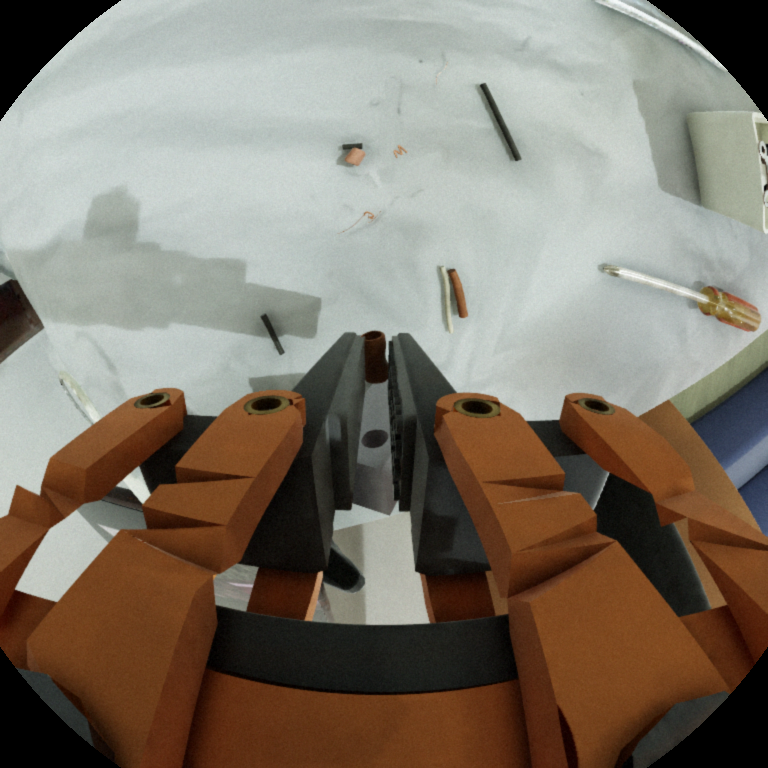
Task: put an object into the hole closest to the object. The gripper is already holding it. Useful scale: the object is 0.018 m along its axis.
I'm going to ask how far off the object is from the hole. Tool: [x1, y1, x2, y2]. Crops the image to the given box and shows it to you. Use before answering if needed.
[300, 300, 480, 480]
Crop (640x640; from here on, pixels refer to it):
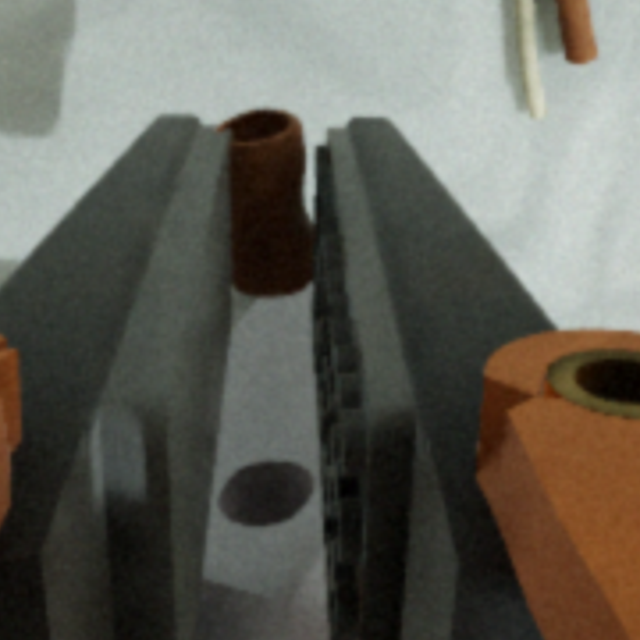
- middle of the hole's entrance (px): [266, 492]
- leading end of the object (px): [277, 280]
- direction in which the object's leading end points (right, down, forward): [0.09, 0.81, 0.58]
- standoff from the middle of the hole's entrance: 24.9 mm
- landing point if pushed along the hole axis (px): [303, 460]

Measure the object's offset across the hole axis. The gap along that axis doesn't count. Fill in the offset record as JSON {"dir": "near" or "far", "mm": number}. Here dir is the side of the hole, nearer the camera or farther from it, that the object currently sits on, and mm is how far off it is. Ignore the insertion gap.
{"dir": "far", "mm": 4.2}

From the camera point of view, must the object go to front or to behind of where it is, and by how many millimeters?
To front, 4.2 mm
